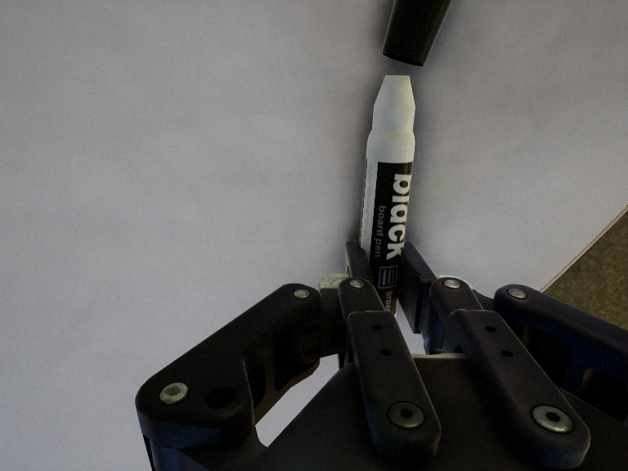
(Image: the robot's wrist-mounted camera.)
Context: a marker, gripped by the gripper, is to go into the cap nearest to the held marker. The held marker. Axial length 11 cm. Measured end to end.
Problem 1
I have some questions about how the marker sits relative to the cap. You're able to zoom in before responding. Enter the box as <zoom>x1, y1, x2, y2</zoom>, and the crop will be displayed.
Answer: <zoom>250, 0, 470, 220</zoom>
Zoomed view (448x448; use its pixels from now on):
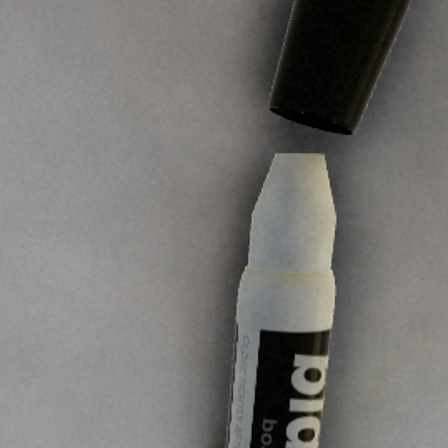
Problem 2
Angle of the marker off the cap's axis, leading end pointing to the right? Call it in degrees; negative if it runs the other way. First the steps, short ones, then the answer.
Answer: Leading end at (299, 154)
50 mm back along its center line: (272, 435)
If it were straight, that would be at (207, 426)
The difference has a component of 64.7 px to the right
At about 5.25 px/mm, that's 64.7 / 5.25 = 12.3 mm
Its back end leans asin(12.3 / 50) = 14° that way, so its leading end points to the left
Answer: -14
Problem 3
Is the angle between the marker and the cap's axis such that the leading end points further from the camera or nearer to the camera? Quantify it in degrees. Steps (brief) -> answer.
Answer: If it were straight, the marker would be seen about 85° from end-on
It's seen about 88° from end-on
Its back end leans 88 - 85 = 3° further from the camera, so its leading end points nearer to the camera
Answer: 3° nearer
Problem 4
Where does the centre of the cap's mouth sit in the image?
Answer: (311, 119)
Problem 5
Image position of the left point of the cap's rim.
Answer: (269, 107)
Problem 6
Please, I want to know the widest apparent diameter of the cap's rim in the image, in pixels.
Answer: 88
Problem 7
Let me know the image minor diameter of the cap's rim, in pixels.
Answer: 12
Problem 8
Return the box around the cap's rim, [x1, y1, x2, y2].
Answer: [269, 105, 353, 133]
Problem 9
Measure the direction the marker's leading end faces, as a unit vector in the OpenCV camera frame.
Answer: [0.03, -0.93, -0.36]
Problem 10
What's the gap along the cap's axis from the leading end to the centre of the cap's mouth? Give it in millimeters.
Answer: 5.5 mm
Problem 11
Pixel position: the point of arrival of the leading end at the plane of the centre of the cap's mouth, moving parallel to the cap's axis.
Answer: (311, 119)
